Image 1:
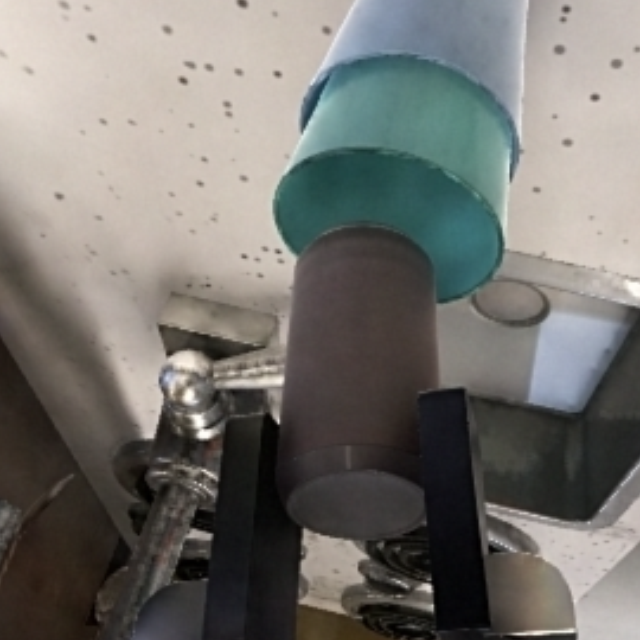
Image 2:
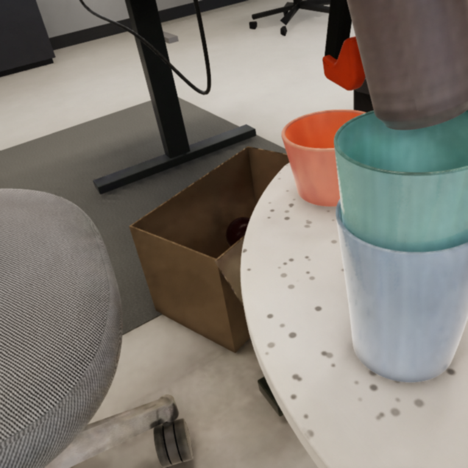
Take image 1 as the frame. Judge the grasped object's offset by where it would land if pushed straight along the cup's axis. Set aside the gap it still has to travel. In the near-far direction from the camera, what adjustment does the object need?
Move it nearer the camera.

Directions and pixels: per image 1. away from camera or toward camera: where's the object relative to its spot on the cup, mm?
away from camera, 1.2 mm

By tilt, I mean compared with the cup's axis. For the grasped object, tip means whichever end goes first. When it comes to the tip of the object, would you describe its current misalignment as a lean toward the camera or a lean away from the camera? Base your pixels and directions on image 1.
Away

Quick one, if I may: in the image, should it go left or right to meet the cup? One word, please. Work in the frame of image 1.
right

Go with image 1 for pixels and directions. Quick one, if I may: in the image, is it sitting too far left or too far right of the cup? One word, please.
left

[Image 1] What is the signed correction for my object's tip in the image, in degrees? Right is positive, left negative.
11°

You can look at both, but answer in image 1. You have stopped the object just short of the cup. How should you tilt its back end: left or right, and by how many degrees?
Left, 11°
